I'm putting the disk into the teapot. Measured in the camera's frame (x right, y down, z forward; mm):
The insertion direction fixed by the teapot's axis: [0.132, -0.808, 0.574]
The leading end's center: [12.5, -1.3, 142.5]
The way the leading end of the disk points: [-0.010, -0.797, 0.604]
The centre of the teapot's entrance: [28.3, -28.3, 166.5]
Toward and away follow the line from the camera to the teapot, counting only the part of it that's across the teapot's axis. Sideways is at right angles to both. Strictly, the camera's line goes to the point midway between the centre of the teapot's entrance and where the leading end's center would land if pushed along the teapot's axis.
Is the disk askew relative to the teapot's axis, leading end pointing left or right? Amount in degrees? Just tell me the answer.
left, 8.3°
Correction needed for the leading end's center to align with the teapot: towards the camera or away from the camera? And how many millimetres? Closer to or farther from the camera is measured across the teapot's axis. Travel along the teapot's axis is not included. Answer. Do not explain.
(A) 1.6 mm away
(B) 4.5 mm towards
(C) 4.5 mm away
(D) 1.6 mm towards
C
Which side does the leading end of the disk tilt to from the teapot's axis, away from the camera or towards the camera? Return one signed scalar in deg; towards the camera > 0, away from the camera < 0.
-1.3
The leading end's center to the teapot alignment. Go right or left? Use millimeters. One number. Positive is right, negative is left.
10.6
